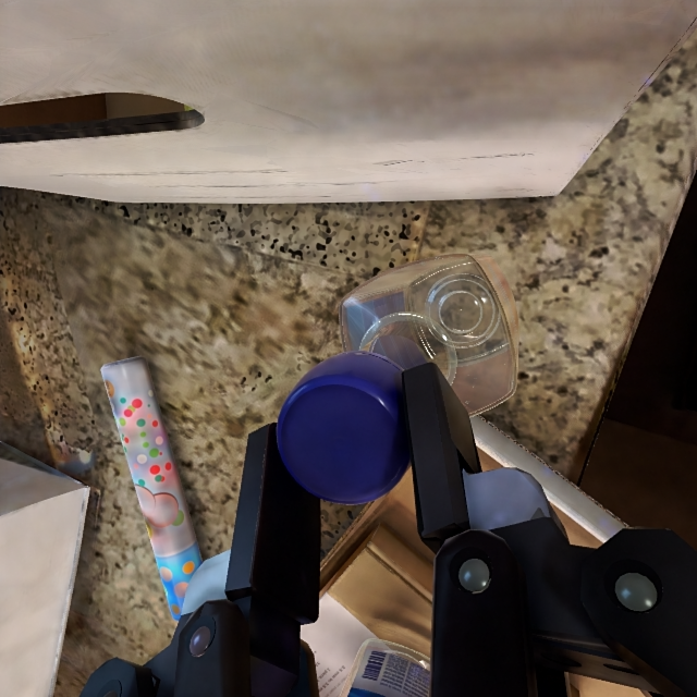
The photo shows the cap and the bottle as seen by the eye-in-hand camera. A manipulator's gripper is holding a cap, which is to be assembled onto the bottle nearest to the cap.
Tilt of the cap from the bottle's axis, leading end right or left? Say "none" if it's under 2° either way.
Left
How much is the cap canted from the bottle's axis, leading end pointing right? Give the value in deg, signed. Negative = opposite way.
-5
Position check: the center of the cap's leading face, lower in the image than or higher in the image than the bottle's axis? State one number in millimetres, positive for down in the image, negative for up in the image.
3.6
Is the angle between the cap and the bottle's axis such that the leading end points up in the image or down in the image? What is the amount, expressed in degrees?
Up, 2°
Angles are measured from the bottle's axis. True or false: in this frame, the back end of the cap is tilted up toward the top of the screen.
False
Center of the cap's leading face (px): (362, 408)
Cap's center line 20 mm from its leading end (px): (341, 440)
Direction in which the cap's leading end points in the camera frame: [0.24, -0.22, 0.95]
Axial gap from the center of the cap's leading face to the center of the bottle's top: 23.2 mm
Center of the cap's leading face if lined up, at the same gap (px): (368, 395)
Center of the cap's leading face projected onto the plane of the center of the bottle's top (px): (386, 385)
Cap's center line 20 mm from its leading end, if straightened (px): (333, 436)
